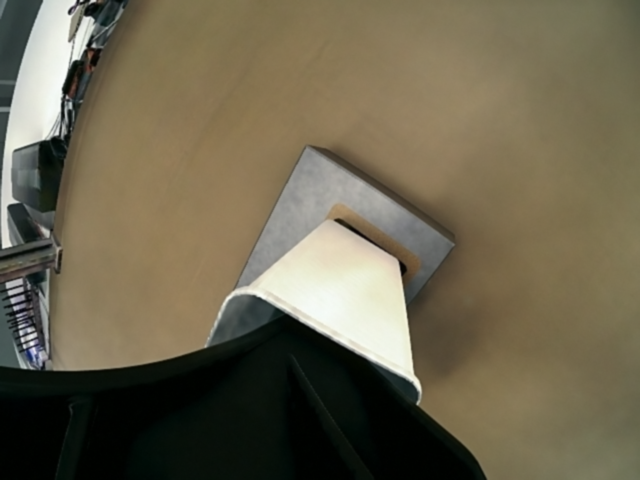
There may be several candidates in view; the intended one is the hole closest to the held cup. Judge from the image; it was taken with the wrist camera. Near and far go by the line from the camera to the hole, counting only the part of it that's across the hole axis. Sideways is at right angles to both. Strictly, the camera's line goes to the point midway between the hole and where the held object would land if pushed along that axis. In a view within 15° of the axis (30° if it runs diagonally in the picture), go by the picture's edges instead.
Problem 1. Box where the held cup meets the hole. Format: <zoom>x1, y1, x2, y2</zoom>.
<zoom>180, 80, 490, 390</zoom>
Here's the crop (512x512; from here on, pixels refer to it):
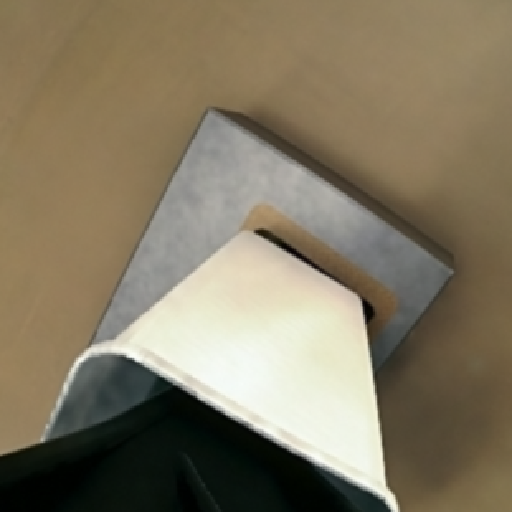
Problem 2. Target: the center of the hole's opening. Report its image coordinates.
[251, 363]
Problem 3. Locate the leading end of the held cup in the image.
[242, 360]
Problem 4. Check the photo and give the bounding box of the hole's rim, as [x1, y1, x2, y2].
[151, 223, 380, 476]
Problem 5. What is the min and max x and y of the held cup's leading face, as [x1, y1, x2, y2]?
[140, 224, 366, 466]
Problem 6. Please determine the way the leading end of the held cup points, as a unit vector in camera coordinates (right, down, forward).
[0.22, -0.29, 0.93]
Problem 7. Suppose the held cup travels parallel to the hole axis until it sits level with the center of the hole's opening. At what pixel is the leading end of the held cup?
[250, 352]
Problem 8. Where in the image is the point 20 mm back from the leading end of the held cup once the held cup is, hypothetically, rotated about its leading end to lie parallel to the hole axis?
[217, 383]
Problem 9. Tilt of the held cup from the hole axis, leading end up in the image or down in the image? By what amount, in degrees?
12 deg up
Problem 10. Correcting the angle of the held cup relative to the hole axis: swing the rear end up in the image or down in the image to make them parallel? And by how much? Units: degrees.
12 deg up
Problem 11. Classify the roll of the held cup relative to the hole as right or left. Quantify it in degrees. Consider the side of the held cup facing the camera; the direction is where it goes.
1 deg left
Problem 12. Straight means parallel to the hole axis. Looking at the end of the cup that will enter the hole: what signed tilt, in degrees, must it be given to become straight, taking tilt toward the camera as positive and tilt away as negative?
3°
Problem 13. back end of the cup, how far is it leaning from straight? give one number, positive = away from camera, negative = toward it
-3°
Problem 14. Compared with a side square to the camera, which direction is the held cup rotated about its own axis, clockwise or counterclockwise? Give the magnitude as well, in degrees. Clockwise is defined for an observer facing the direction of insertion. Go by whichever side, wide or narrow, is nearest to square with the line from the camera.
8 deg clockwise
